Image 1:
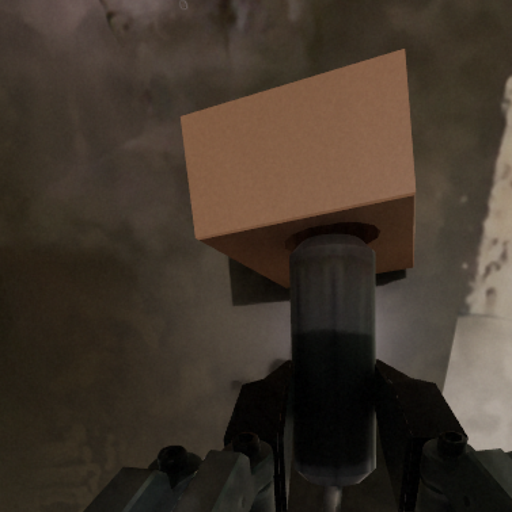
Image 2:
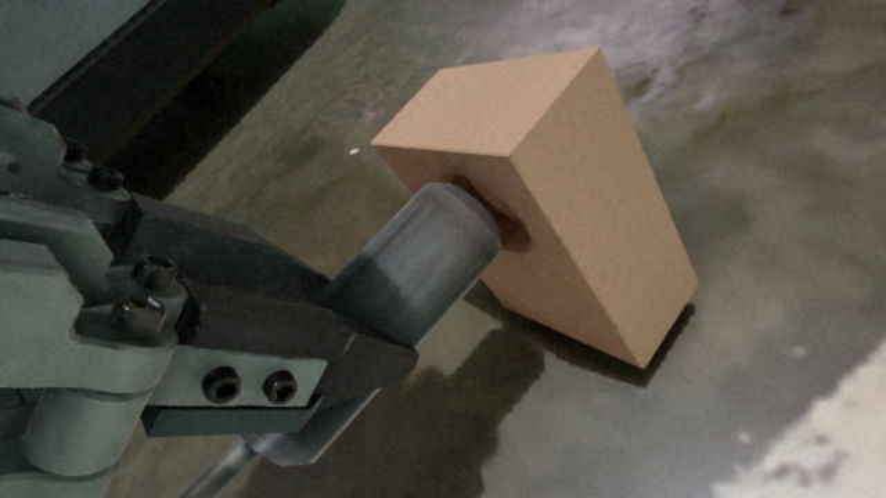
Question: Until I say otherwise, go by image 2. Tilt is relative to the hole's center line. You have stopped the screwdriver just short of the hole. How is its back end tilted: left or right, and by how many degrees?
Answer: Left, 4°
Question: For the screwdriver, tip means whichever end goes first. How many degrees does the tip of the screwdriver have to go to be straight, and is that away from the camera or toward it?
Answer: 5°, away from the camera
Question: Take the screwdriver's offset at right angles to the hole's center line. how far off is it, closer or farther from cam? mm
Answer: closer, 3.6 mm
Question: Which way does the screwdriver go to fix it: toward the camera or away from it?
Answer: Away from the camera, 3.6 mm.
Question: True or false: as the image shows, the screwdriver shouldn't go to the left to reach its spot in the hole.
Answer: True
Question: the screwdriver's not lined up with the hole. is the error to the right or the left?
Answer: to the left
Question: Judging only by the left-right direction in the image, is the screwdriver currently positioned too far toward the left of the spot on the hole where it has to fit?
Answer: Yes
